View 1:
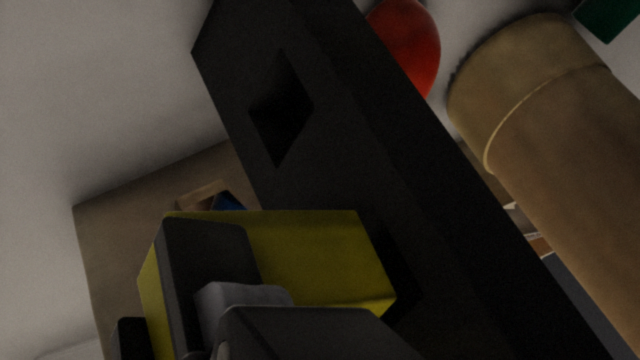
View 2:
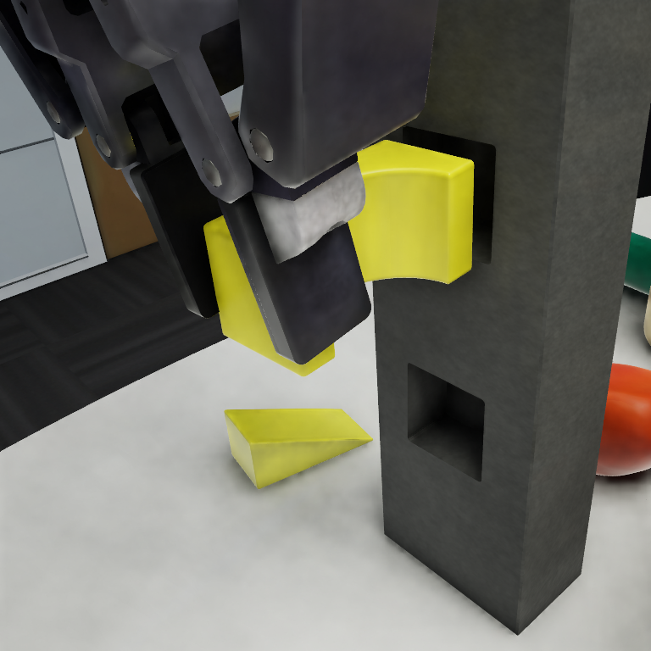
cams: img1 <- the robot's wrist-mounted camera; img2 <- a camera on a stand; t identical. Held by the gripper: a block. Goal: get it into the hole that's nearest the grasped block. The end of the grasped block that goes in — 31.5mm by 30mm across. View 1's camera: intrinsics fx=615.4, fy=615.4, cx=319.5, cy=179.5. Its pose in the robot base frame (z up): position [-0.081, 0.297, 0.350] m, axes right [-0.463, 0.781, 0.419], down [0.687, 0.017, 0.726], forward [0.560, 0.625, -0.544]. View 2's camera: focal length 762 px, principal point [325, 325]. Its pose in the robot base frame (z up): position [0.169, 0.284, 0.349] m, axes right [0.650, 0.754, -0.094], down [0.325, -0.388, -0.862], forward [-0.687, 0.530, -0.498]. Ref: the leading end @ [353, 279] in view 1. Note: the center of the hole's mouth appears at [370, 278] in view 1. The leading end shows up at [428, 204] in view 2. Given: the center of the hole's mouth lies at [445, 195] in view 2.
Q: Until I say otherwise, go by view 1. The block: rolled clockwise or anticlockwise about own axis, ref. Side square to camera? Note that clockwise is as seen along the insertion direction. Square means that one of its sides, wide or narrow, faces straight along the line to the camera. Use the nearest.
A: Anticlockwise

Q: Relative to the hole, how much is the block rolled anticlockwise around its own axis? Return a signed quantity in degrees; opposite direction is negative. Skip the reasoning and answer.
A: -1

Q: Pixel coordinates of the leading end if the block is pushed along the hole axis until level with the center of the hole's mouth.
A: [369, 277]

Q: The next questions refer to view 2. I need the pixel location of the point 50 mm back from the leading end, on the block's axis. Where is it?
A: [287, 283]

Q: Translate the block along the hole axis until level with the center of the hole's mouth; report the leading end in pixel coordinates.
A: [445, 196]

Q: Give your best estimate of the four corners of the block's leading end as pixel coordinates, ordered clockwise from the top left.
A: [384, 135], [476, 159], [473, 273], [388, 241]

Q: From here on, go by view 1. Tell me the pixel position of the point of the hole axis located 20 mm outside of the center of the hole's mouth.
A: [319, 284]

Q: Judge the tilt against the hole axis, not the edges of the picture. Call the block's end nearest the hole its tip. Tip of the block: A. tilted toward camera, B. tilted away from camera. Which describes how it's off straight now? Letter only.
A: A

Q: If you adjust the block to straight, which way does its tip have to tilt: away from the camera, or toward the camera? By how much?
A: Away from the camera, 4 degrees

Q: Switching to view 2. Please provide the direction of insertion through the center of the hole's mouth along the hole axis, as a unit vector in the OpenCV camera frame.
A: [0.75, -0.39, 0.53]

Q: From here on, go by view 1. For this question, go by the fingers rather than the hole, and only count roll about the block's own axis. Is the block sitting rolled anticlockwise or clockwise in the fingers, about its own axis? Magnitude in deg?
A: Clockwise, 8°

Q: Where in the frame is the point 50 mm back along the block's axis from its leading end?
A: [199, 295]

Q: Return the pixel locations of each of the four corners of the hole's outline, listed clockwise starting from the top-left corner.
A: [373, 204], [426, 295], [367, 352], [323, 264]
